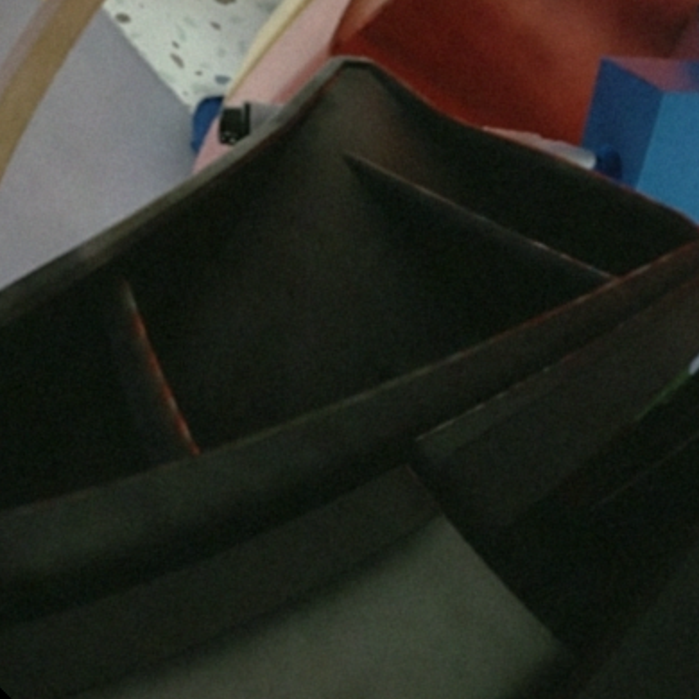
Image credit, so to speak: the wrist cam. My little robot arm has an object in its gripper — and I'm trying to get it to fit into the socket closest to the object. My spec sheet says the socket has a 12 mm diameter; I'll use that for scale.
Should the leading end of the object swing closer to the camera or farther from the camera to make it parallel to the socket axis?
Closer
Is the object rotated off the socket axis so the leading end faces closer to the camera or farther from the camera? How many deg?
Farther, 10 degrees
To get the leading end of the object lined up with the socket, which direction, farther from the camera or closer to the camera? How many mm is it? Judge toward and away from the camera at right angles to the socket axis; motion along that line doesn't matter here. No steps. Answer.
Farther, 0.3 mm
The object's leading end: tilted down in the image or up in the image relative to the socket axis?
Down
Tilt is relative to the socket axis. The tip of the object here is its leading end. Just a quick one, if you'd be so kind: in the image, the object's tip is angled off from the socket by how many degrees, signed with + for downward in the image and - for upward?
+8°
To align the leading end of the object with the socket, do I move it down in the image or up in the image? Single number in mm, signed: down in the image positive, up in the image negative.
1.9
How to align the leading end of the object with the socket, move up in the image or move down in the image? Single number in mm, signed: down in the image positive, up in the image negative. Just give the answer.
1.9
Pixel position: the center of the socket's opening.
[608, 167]
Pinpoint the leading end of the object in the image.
[601, 160]
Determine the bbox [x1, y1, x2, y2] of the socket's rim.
[595, 145, 622, 188]
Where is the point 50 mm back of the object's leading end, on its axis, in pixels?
[438, 144]
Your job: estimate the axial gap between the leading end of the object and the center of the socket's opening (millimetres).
2.2 mm
